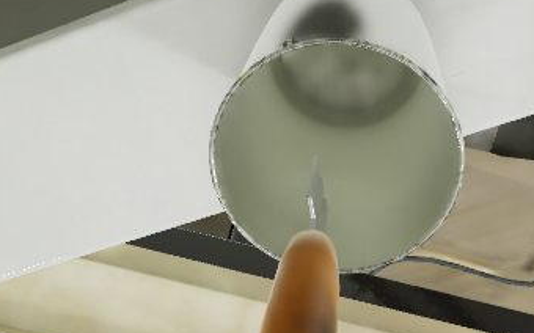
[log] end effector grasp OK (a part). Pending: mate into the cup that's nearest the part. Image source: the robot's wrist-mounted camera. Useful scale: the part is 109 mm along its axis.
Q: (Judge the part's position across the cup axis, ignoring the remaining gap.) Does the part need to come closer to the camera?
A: Yes.
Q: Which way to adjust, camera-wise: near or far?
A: Near.
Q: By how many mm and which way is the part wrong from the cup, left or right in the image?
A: 3 mm left
